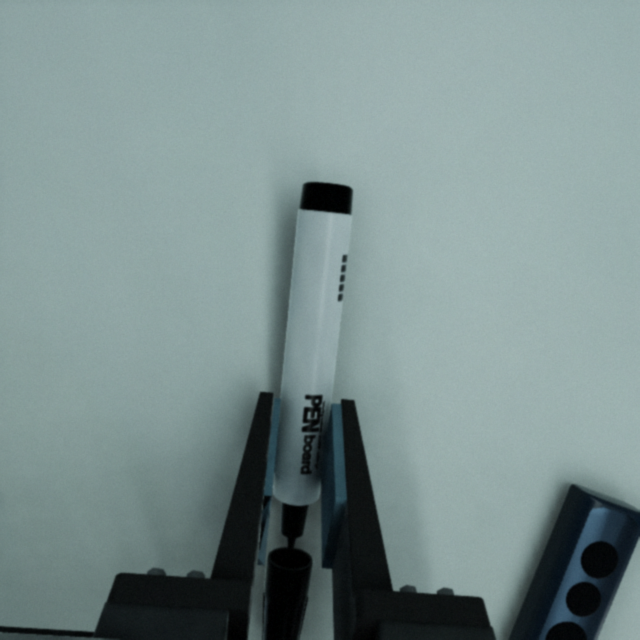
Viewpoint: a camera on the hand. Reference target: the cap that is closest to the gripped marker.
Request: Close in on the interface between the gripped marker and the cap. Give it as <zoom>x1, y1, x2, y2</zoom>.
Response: <zoom>220, 450, 360, 590</zoom>
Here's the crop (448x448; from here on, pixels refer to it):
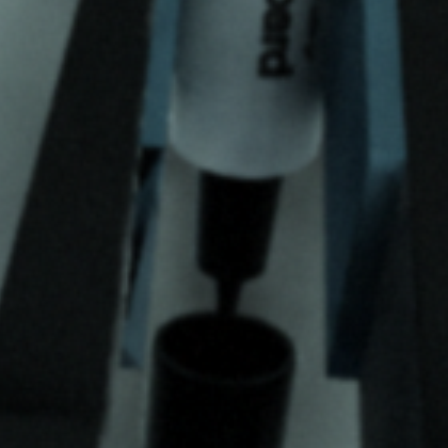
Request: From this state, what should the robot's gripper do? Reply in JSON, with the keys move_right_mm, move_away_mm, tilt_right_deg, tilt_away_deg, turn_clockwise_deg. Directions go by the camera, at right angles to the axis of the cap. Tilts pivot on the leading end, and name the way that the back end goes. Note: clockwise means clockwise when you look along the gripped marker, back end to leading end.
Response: {"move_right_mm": 0.3, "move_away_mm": 0.0, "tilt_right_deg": 1, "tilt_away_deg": 7, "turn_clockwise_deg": 0}
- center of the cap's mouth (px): (224, 346)
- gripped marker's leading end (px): (226, 311)
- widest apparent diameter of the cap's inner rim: 125 px
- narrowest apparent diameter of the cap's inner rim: 63 px
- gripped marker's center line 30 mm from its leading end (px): (253, 50)
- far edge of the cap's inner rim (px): (228, 316)
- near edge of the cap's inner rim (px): (221, 379)
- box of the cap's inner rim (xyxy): [162, 315, 287, 380]
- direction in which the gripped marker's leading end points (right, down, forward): [-0.10, 0.98, 0.18]
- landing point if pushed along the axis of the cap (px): (221, 346)
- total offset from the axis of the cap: 0.03 cm
